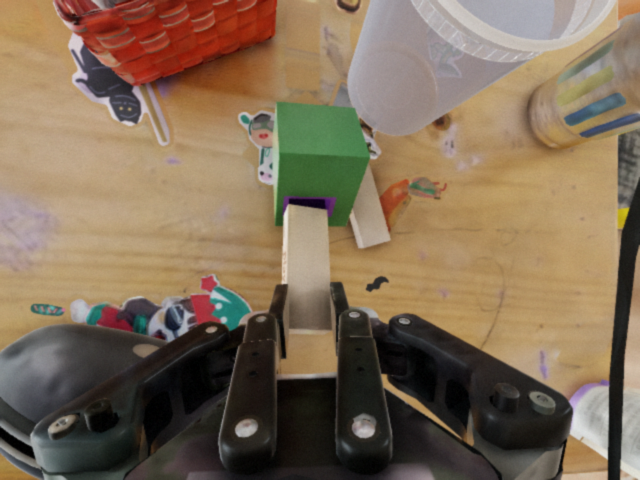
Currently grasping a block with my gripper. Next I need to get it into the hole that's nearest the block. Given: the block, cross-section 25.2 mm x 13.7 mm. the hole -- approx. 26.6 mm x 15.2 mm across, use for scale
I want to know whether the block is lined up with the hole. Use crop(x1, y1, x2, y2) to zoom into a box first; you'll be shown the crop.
crop(240, 190, 420, 370)
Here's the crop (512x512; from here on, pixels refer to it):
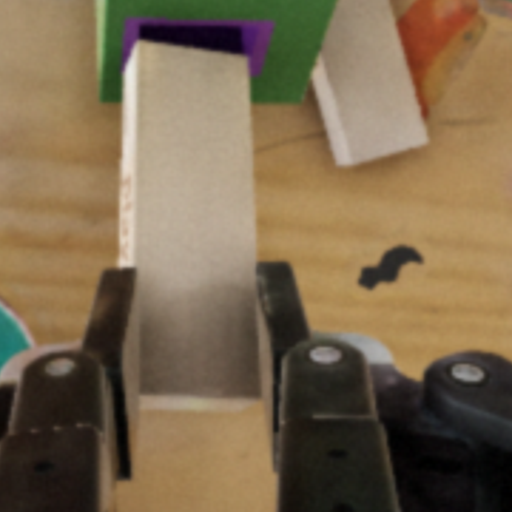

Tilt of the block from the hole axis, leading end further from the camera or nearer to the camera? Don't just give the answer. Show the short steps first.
If it were straight, the block would be seen about 50° from end-on
It's seen about 58° from end-on
Its rear end leans 58 - 50 = 8° further from the camera, so its leading end points nearer to the camera
Answer: Nearer

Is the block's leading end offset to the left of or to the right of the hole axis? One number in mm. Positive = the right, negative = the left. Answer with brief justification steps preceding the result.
Leading end at (185, 63), hole at (196, 48)
Gap along the axis ≈ 4.3 mm
Pushed straight in, it lands at (184, 48)
Its miss has a component of 12.1 px to the left
Scale that way ≈ 4.41 px/mm
Offset = 12.1 / 4.41 = 2.7 mm
Answer: -2.7

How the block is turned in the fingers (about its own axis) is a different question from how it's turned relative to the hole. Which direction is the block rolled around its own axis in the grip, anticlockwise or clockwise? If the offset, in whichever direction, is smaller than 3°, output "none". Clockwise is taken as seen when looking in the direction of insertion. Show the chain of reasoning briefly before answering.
Across its leading end, its midline runs from (130, 55) to (239, 70)
Square in the fingers, that would run from (129, 64) to (241, 62)
So it's rolled about 17° clockwise
Answer: Clockwise

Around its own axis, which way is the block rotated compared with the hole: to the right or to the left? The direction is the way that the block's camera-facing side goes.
Right

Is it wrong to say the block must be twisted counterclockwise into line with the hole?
No

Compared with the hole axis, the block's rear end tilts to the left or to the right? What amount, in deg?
Left, 5°

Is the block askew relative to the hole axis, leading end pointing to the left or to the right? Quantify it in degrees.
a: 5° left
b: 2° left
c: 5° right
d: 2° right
c

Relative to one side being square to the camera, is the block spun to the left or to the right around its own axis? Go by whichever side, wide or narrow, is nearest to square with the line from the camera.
Right

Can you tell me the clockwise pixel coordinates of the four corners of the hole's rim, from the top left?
(139, 23), (259, 26), (247, 70), (135, 69)

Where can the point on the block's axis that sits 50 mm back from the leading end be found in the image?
(187, 278)

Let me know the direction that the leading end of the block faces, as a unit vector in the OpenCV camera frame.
[-0.03, -0.90, 0.44]
